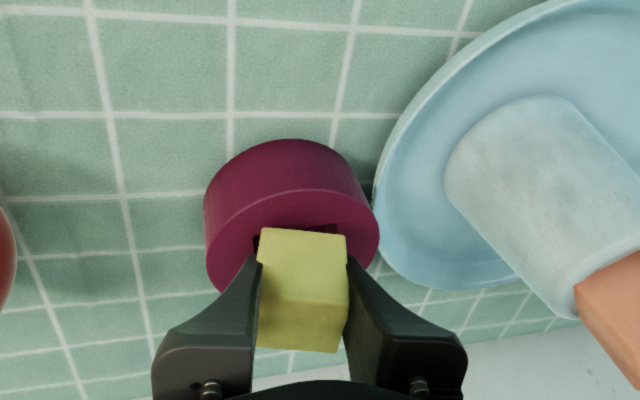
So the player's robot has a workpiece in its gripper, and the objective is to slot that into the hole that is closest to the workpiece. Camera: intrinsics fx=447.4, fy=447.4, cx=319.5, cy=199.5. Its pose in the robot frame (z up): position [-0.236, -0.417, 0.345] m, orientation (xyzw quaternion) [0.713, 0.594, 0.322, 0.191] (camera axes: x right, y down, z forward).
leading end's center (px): [300, 259]
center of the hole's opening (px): [296, 257]
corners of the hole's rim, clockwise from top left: [252, 235], [337, 222], [334, 275], [258, 289]
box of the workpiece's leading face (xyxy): [259, 226, 346, 287]
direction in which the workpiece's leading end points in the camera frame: [0.02, -0.65, 0.76]
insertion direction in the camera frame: [-0.23, -0.65, 0.72]
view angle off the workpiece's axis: 48°
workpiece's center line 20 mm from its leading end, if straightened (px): [310, 297]
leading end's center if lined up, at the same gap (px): [299, 270]
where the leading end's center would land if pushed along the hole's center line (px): [297, 246]
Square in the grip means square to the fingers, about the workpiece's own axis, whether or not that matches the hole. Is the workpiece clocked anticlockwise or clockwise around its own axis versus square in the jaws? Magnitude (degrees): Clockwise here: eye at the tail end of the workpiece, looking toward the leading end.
1° anticlockwise
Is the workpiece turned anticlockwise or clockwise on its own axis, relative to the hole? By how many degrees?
5° clockwise
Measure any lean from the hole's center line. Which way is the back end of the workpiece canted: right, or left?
It's canted left.
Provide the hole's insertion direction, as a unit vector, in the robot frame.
[0.00, 0.00, -1.00]
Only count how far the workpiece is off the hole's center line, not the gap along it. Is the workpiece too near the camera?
Yes
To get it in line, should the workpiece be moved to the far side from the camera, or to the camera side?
To the far side from the camera, 6.9 mm.
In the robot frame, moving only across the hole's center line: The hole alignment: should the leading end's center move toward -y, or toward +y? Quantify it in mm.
1.2 mm -y
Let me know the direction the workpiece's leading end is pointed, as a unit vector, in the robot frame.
[0.05, 0.25, -0.97]
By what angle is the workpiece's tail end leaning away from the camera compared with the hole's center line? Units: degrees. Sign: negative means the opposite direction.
-4
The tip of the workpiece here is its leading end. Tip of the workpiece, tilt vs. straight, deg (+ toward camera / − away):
-4°
